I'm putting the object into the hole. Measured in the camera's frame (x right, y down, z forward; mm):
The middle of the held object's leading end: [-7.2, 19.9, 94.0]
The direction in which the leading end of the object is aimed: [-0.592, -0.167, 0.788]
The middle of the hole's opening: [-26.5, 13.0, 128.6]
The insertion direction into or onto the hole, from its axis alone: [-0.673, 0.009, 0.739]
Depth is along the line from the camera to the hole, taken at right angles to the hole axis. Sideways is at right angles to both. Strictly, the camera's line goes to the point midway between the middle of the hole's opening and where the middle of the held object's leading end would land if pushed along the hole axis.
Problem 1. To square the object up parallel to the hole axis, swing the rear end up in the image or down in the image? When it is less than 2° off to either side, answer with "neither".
Up

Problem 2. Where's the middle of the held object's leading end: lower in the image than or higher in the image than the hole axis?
Lower

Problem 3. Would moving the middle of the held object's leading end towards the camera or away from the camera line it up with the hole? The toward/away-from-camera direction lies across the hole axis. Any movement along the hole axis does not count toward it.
Away

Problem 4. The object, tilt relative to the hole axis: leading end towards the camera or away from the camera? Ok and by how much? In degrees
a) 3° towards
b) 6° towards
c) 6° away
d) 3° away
d
